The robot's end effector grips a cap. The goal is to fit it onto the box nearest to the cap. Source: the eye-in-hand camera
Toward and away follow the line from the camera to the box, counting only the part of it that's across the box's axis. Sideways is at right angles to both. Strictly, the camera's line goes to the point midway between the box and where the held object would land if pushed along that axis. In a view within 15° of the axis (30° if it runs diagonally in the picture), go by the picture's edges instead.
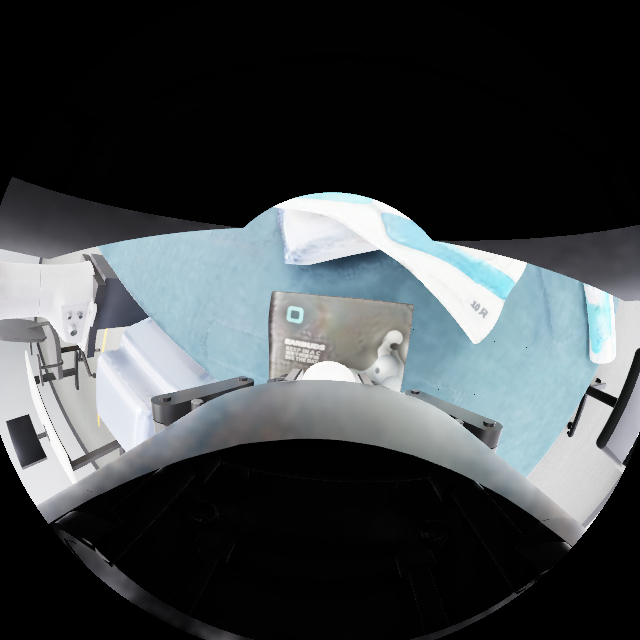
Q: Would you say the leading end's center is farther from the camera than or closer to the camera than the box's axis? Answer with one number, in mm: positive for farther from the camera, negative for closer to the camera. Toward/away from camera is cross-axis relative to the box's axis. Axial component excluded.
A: 12.8
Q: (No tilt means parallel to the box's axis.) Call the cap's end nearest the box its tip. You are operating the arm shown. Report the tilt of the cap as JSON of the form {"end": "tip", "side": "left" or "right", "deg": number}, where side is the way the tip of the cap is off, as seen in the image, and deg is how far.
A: {"end": "tip", "side": "left", "deg": 13}
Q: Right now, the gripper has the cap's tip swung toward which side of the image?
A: Left
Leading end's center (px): (328, 385)
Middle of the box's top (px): (332, 363)
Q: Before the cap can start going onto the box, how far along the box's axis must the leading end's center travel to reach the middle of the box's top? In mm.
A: Can't tell exactly at this size: probably 7 to 26 mm. A closer look would settle it.
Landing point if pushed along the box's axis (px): (330, 381)
